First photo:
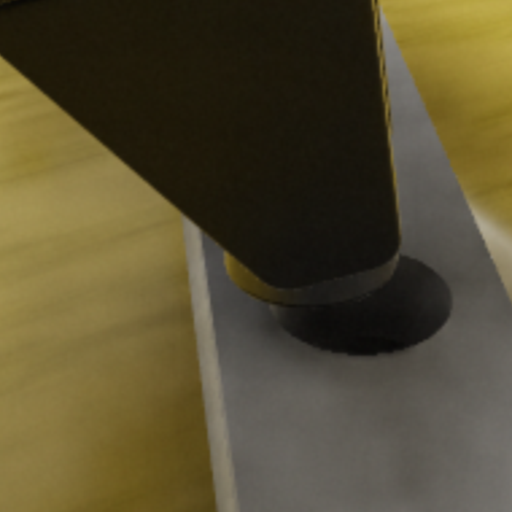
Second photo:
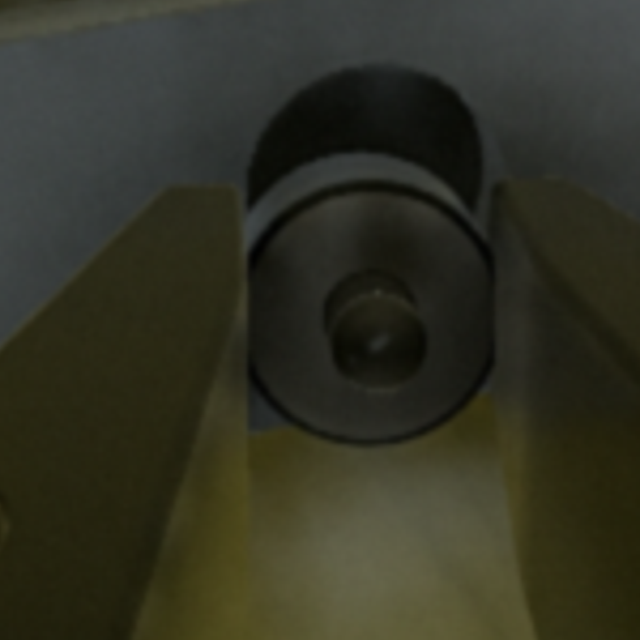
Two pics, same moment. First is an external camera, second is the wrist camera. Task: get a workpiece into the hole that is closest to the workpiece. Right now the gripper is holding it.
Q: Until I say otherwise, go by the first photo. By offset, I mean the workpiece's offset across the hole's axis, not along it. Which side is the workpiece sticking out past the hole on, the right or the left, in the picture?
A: left
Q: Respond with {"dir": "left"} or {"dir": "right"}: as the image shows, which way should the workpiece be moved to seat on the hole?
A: {"dir": "right"}
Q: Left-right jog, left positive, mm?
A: -4 mm
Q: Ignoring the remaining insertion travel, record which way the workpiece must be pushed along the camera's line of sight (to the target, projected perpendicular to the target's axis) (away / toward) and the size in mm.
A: Toward, 1 mm
